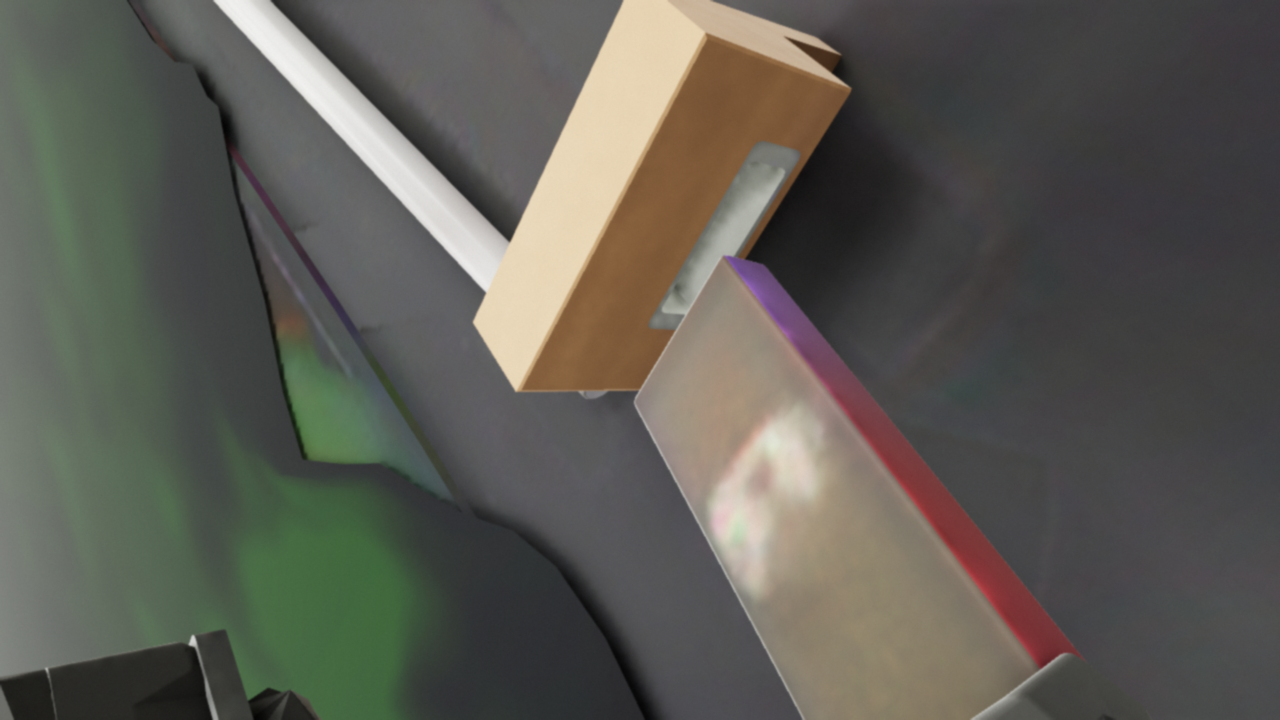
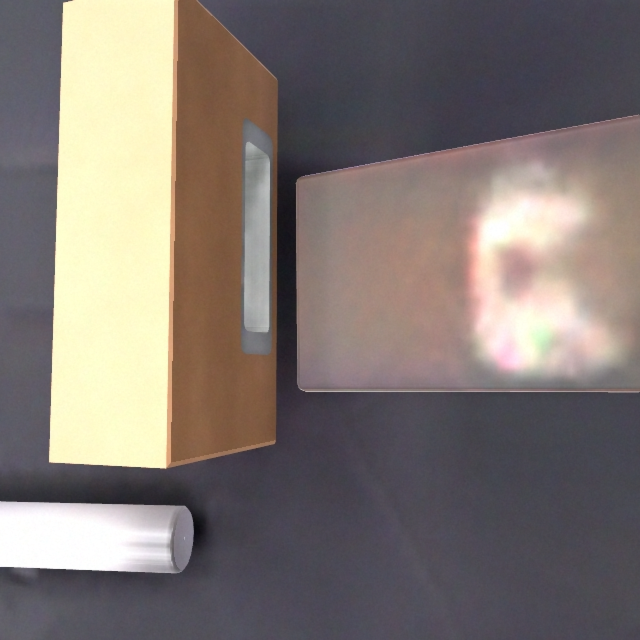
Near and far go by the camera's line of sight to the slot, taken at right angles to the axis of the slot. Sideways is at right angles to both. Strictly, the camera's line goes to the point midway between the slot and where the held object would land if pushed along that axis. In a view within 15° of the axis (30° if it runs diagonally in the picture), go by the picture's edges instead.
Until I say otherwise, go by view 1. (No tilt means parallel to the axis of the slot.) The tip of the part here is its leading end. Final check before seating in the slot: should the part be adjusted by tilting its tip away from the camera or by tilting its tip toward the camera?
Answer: It should be adjusted by tilting its tip 9.4° toward the camera.
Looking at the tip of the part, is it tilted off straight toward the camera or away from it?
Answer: Away
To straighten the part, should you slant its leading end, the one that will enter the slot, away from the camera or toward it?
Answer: toward
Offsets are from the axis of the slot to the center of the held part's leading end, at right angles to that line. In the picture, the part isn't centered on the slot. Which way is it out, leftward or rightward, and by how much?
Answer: Leftward, 22.0 mm
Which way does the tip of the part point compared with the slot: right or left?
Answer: Right
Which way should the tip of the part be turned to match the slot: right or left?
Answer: Left
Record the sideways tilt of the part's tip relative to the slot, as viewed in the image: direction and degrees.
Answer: Right, 4.5°
